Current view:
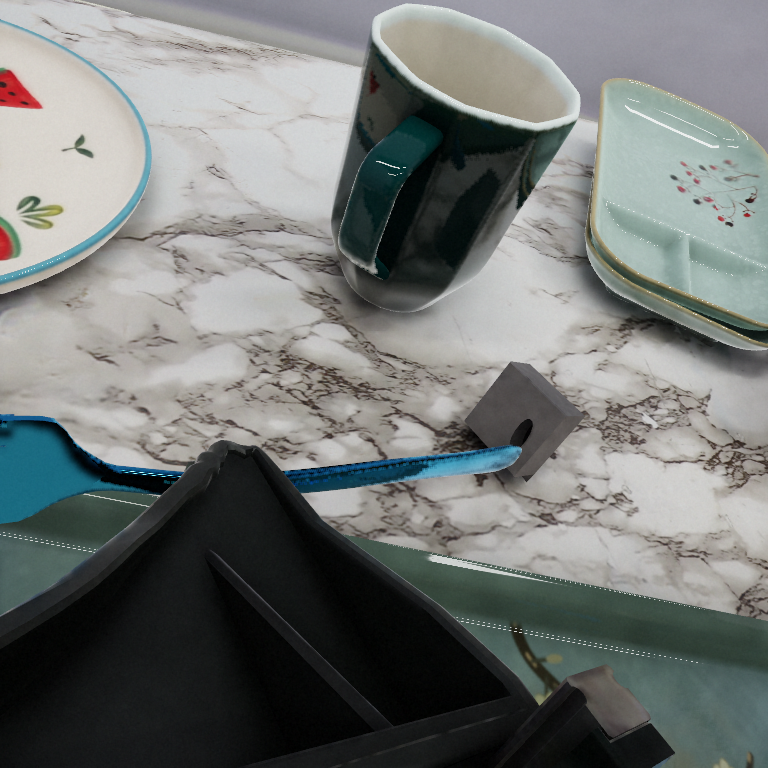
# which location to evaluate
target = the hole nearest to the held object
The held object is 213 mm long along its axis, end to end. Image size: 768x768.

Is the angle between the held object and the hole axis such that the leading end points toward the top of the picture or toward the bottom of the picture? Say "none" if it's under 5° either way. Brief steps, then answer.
Leading end at (517,456)
50 mm back along its center line: (439,464)
If it were straight, that would be at (438,463)
The difference has a component of 1.5 px toward the bottom of the picture
At about 3.26 px/mm, that's 1.5 / 3.26 = 0.5 mm
Its back end leans asin(0.5 / 50) = 1° that way, so its leading end points toward the top of the picture
So: none
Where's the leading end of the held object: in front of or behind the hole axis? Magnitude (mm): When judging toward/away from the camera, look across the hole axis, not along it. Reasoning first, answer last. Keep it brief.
Leading end at (517,456), hole at (520,434)
Gap along the axis ≈ 15.0 mm
Pushed straight in, it lands at (536,454)
Its miss has a component of 13.8 px toward the viewer
Scale that way ≈ 2.32 px/mm
Offset = 13.8 / 2.32 = 5.9 mm
So: 5.9 mm in front
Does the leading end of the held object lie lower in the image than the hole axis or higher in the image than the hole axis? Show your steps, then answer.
Leading end at (517,456), hole at (520,434)
Gap along the axis ≈ 15.0 mm
Pushed straight in, it lands at (536,454)
Its miss has a component of 20.5 px toward the bottom of the picture
Scale that way ≈ 2.57 px/mm
Offset = 20.5 / 2.57 = 8.0 mm
So: Lower
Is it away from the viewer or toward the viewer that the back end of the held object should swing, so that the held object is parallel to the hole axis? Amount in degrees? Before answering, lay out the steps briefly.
Leading end at (517,456)
50 mm back along its center line: (439,464)
If it were straight, that would be at (438,463)
The difference has a component of 0.8 px toward the viewer
At about 2.63 px/mm, that's 0.8 / 2.63 = 0.3 mm
Its back end leans asin(0.3 / 50) = 0° that way
So: 0°
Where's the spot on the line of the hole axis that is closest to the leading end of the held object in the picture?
(501,435)
